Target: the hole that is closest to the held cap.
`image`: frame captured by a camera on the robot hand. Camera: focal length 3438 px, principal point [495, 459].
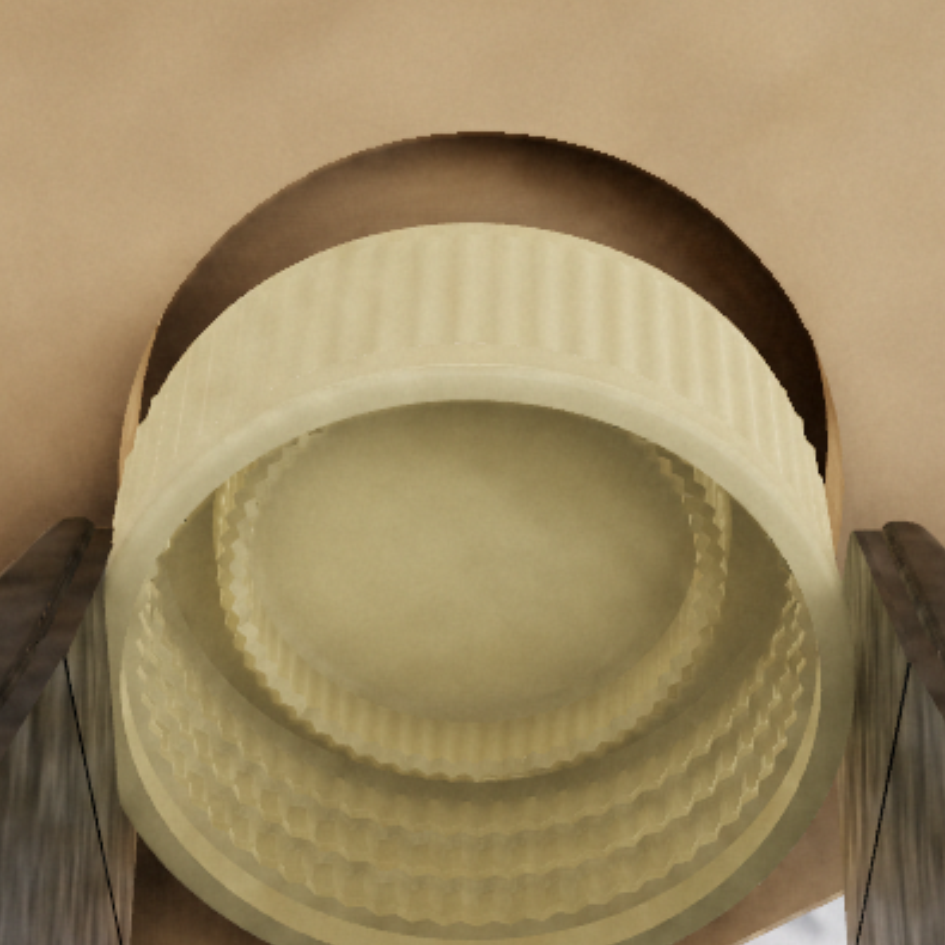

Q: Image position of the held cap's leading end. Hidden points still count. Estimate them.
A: [472, 513]
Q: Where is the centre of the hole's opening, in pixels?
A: [480, 491]
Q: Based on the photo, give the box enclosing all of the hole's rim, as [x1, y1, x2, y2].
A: [118, 131, 843, 833]
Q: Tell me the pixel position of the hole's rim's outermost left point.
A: [118, 491]
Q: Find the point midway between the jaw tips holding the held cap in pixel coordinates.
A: [472, 475]
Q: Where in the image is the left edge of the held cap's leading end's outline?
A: [129, 514]
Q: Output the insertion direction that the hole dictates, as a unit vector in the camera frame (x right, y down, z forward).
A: [0.01, -0.24, 0.97]
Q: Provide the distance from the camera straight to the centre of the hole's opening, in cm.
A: 15.2 cm
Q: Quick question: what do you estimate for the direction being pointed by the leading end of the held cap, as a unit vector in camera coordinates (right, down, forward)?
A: [0.00, -0.53, 0.85]
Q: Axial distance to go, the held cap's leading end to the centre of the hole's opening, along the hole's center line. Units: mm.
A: Can't tell exactly from nearly end-on: probably 0 to 7 mm. A look from the side would settle it.
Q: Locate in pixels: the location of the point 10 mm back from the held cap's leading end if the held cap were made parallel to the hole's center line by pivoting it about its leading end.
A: [468, 578]
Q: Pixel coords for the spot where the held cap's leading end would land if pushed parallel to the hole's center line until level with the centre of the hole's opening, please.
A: [473, 486]
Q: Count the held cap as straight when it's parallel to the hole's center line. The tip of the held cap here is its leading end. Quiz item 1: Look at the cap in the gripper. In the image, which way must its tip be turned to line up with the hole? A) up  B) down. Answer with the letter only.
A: B
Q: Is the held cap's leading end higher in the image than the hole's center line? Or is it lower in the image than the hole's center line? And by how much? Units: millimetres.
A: higher, 0.2 mm
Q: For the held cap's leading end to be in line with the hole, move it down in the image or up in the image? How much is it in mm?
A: down, 0.2 mm
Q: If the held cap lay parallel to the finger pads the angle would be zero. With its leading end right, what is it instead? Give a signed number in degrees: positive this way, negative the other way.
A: -0.1
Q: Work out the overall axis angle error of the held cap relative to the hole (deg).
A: 18.0 deg
